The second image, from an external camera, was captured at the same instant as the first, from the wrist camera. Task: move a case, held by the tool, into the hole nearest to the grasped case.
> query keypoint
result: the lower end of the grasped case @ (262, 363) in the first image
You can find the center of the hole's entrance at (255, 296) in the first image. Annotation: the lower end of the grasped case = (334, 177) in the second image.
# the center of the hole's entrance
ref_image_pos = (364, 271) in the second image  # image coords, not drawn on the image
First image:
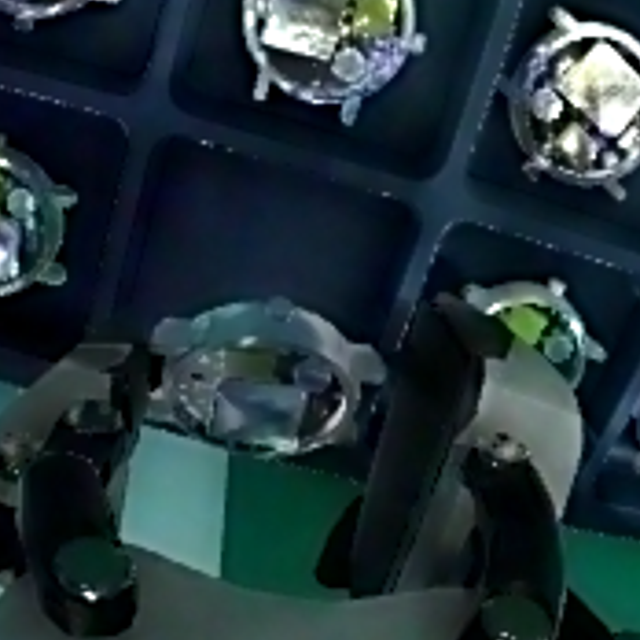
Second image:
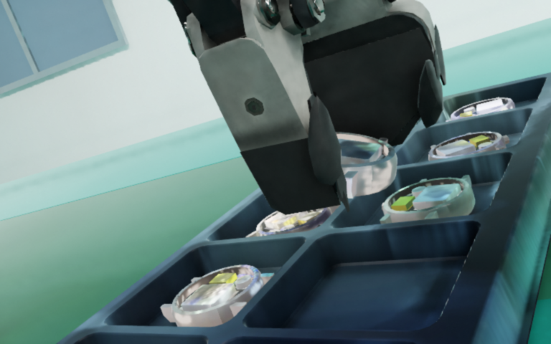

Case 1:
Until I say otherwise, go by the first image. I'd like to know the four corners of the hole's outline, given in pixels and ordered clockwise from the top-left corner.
(157, 129), (428, 208), (338, 440), (98, 374)
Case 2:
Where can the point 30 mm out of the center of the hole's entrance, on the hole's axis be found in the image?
(248, 359)
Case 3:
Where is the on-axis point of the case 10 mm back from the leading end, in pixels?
(259, 404)
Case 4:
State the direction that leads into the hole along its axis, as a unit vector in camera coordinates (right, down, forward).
[0.10, -0.33, 0.94]
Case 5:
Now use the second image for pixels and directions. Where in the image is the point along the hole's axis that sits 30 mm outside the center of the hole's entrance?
(335, 186)
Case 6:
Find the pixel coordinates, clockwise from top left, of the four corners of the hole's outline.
(321, 234), (483, 219), (433, 330), (236, 326)
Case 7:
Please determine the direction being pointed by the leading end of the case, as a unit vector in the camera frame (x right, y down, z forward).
[-0.01, 0.94, 0.34]
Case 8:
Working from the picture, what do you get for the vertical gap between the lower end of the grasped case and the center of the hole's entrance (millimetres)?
32.1
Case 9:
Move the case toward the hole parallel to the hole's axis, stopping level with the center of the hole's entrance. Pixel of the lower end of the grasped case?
(364, 267)
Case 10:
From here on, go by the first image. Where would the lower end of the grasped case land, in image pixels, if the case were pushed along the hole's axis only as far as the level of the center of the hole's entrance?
(267, 296)
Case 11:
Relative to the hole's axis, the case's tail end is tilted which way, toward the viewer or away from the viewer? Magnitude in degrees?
21° away
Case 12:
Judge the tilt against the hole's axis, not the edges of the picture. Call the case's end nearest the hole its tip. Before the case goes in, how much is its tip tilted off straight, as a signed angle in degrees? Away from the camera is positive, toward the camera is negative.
-21°
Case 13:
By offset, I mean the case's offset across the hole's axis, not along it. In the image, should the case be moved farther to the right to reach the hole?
No
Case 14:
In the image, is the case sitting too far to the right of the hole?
Yes
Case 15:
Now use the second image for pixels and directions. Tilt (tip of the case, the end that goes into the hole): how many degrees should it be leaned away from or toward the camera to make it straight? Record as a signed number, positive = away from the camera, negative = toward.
-6°
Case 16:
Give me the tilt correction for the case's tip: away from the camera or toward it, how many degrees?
Toward the camera, 6°
